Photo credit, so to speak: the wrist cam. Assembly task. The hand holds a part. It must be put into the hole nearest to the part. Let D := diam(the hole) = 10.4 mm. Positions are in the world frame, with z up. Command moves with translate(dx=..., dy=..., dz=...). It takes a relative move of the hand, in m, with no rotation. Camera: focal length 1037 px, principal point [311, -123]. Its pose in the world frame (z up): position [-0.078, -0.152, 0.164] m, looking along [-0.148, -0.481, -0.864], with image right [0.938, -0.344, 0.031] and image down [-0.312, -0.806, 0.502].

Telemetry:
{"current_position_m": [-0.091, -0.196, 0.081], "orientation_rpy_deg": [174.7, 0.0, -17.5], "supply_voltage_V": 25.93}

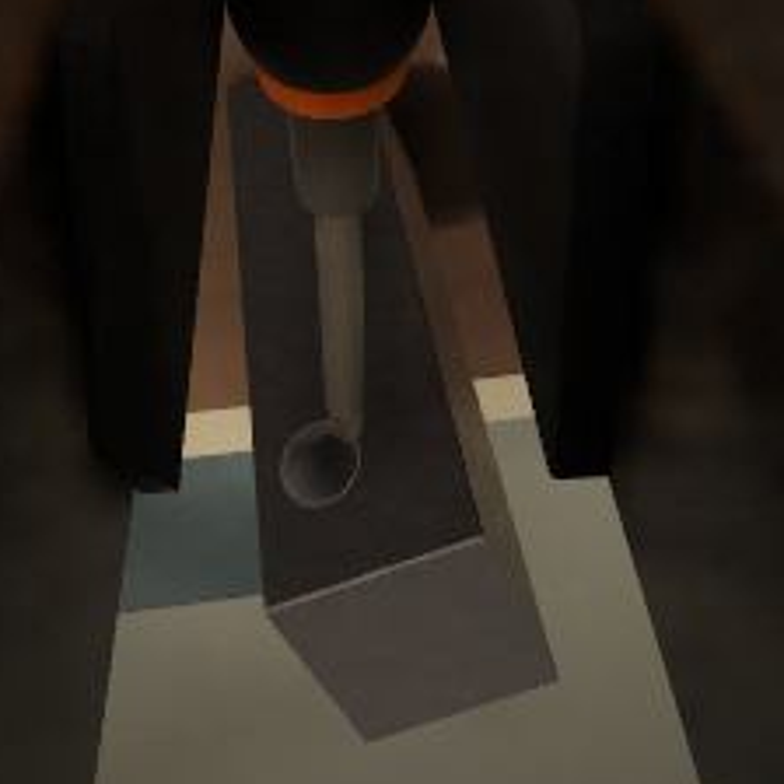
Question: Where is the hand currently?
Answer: [-0.091, -0.196, 0.081]
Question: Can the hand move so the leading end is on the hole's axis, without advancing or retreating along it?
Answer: translate(dx=-0.005, dy=0.000, dz=0.000)
